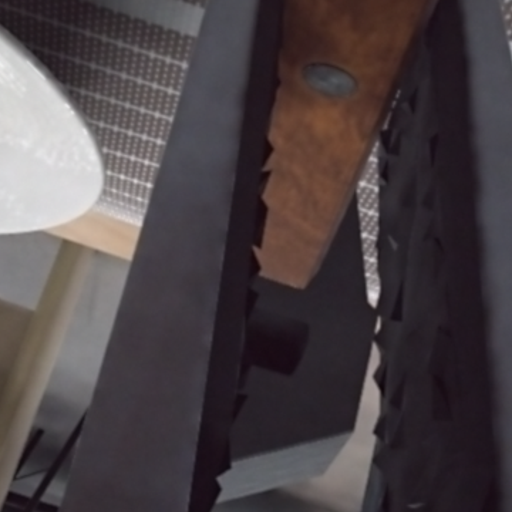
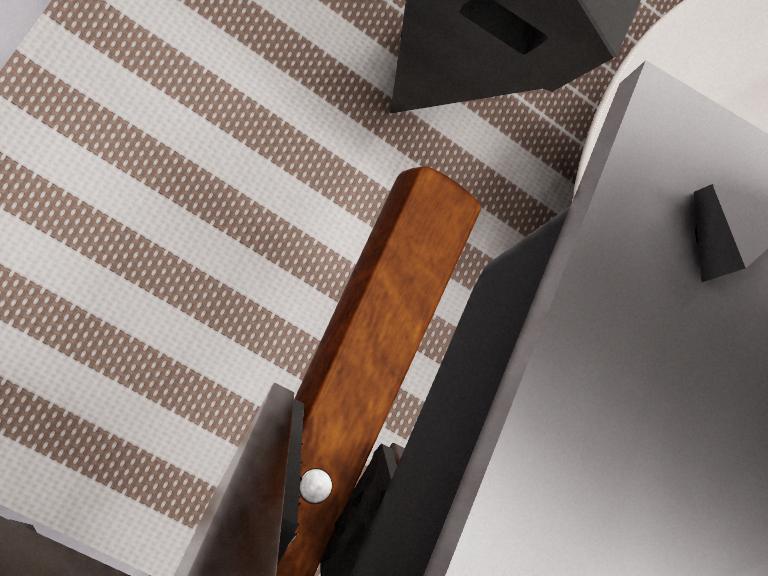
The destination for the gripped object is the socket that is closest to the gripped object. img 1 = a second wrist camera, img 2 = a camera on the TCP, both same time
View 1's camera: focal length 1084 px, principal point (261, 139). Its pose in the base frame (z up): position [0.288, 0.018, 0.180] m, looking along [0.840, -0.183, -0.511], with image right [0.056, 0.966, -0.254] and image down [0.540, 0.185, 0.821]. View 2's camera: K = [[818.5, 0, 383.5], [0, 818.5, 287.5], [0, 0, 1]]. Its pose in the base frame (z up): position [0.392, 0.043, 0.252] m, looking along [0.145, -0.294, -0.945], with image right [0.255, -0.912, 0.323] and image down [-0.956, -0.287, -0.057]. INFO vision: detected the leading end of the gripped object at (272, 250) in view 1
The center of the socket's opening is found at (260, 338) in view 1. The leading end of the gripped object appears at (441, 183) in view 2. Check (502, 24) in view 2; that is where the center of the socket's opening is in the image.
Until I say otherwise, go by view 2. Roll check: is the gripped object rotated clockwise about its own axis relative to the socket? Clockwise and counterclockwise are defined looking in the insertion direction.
Yes
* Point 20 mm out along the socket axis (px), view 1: (275, 296)
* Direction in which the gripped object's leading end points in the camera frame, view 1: [-0.12, 0.44, 0.89]
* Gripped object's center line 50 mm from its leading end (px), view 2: (331, 423)
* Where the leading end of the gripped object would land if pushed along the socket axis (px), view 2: (511, 33)
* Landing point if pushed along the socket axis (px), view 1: (247, 329)
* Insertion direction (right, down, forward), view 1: [-0.12, 0.50, 0.86]
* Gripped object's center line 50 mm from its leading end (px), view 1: (327, 93)
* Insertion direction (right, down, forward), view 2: [0.41, -0.89, 0.20]
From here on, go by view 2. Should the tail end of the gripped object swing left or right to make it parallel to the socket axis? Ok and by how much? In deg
Left, 0.2 deg
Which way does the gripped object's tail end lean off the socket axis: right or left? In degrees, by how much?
Right, 0.2 deg
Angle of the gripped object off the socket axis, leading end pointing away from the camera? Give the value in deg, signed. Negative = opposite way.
3.5
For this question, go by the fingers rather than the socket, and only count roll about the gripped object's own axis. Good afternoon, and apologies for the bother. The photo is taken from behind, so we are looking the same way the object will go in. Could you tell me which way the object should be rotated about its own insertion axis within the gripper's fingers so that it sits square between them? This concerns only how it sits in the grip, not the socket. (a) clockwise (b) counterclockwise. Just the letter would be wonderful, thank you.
b
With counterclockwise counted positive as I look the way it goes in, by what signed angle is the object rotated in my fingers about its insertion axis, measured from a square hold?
-10.5°
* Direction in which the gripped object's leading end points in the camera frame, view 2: [0.41, -0.88, 0.25]
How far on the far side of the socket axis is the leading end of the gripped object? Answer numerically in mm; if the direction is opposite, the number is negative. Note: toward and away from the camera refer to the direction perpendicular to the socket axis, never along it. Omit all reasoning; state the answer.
1.6
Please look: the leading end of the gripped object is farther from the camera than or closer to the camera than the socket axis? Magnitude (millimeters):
Farther, 1.6 mm
